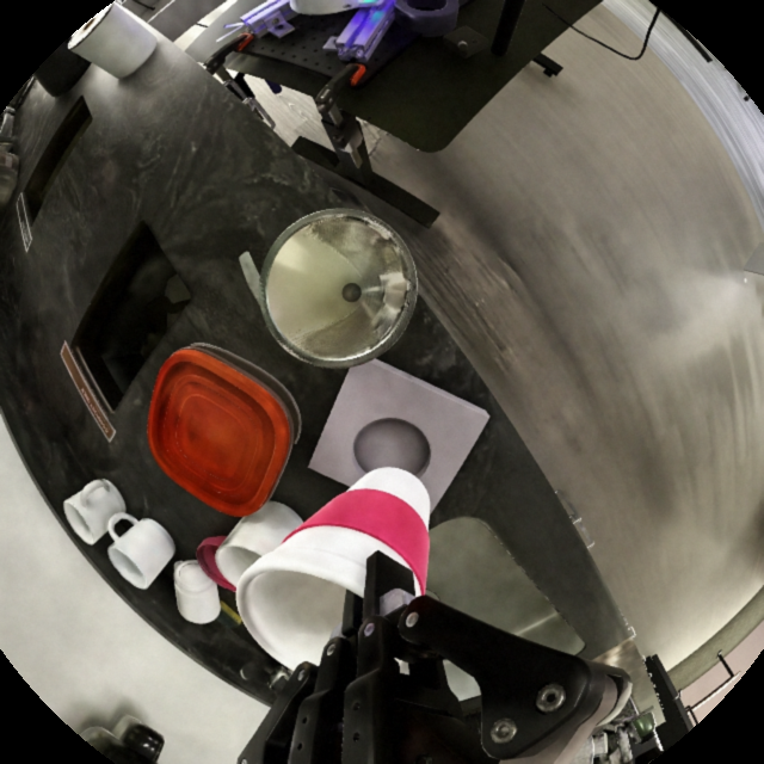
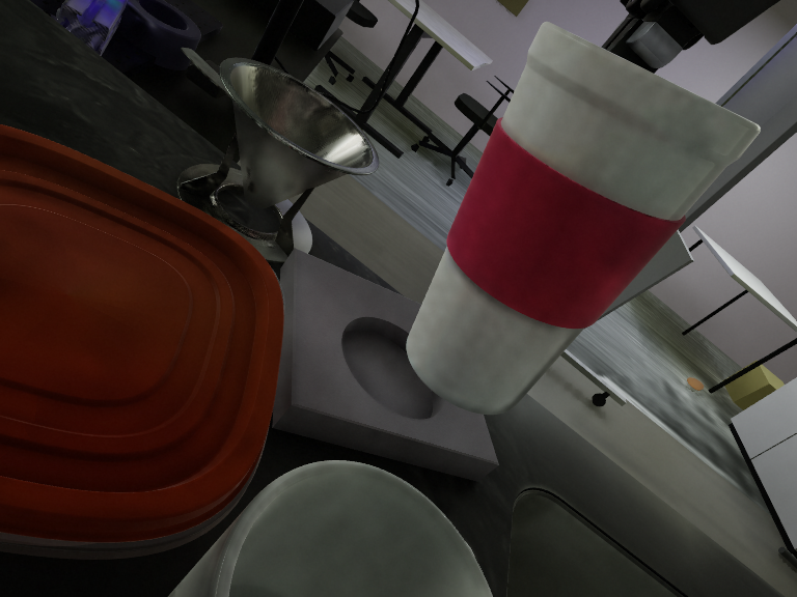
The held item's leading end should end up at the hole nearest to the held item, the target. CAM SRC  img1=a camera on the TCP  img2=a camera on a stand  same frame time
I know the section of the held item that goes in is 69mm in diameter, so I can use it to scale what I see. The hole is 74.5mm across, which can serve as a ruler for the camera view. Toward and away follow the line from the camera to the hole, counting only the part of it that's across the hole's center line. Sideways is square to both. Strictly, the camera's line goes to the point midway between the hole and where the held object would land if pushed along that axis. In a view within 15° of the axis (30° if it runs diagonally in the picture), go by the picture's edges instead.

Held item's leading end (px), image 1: [391, 502]
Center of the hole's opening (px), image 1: [390, 455]
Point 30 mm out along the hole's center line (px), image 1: [388, 470]
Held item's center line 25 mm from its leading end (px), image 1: [385, 515]
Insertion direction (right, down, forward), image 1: [0.08, -0.22, 0.97]
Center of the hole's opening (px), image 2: [395, 364]
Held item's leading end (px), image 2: [462, 367]
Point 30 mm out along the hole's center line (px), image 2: [425, 333]
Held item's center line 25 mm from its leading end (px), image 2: [484, 332]
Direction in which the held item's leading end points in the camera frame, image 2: [-0.38, 0.77, 0.52]
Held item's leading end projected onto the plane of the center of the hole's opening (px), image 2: [422, 405]
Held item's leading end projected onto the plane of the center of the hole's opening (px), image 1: [393, 481]
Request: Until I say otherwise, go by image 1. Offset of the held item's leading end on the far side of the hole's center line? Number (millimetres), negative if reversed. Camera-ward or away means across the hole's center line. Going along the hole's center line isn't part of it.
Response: 28.5
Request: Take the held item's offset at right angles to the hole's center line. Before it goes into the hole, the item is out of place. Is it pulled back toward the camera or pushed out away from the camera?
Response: Pushed out
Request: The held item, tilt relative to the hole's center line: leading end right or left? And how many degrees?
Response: 10° right
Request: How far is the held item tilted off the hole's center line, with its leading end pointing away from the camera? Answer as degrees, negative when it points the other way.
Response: 8
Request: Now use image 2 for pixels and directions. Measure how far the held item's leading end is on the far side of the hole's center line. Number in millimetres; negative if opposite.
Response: -9.4
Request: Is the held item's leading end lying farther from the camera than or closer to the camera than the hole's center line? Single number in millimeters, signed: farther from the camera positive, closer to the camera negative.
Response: -9.4
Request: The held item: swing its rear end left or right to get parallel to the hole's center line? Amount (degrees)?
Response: 12° right
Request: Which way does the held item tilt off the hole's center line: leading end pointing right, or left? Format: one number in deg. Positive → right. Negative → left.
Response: 12
